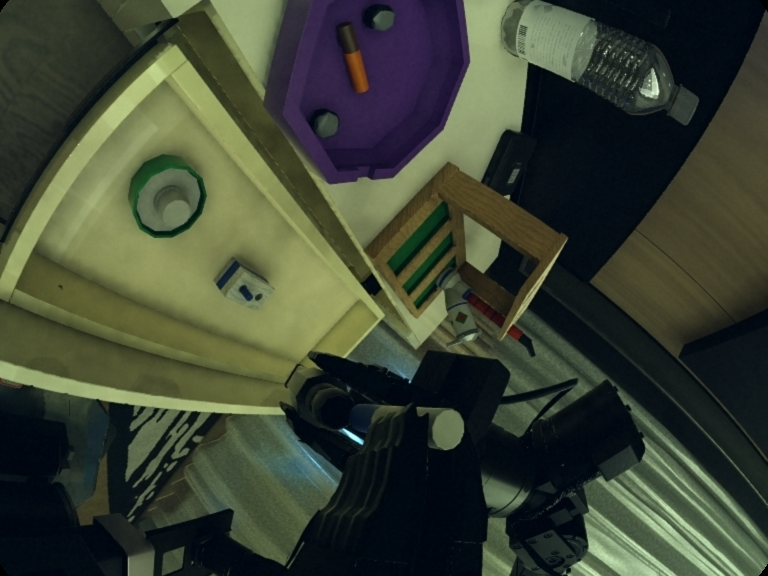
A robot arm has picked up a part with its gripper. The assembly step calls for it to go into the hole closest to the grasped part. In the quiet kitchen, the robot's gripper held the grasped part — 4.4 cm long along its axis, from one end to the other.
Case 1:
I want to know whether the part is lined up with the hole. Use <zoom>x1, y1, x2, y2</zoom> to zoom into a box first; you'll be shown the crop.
<zoom>310, 360, 420, 470</zoom>
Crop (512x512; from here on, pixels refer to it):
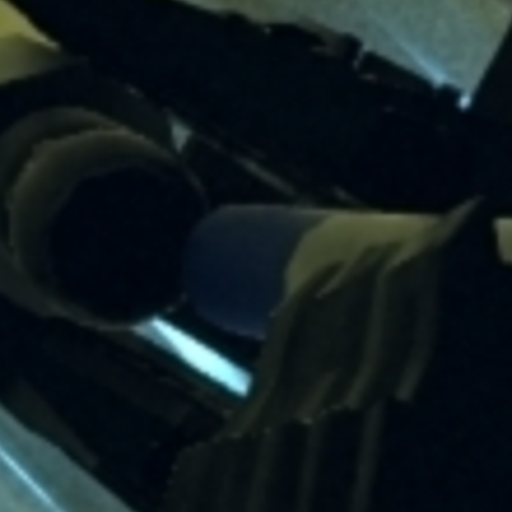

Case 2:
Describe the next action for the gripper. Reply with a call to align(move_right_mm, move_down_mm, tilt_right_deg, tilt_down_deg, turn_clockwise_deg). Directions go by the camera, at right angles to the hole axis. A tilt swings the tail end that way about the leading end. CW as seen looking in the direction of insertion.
align(-7.0, -1.7, -6, 8, 0)
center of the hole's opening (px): (125, 241)
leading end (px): (233, 265)
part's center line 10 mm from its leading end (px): (299, 277)
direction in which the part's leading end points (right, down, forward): [-0.48, 0.28, 0.83]
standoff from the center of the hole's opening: 2.4 mm
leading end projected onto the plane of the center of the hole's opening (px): (222, 258)
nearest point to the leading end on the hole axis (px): (134, 248)
